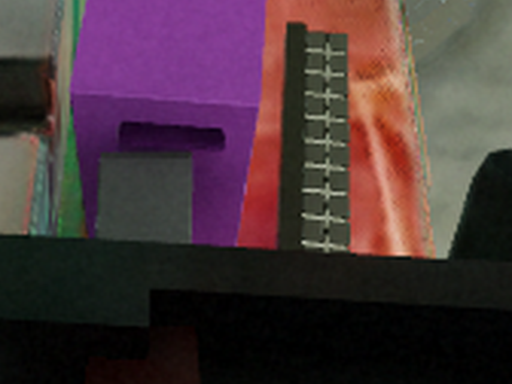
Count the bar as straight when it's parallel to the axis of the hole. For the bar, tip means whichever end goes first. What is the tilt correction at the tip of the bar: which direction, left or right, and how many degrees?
Right, 5°
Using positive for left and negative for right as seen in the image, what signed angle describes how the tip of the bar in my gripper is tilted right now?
5°
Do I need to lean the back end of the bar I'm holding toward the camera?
Yes.
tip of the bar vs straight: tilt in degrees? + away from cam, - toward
-14°
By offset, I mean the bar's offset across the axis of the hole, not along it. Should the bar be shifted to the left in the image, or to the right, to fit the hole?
It should be shifted to the right.
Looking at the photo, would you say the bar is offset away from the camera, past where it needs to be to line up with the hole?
Yes
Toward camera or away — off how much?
4.3 mm away from the camera.
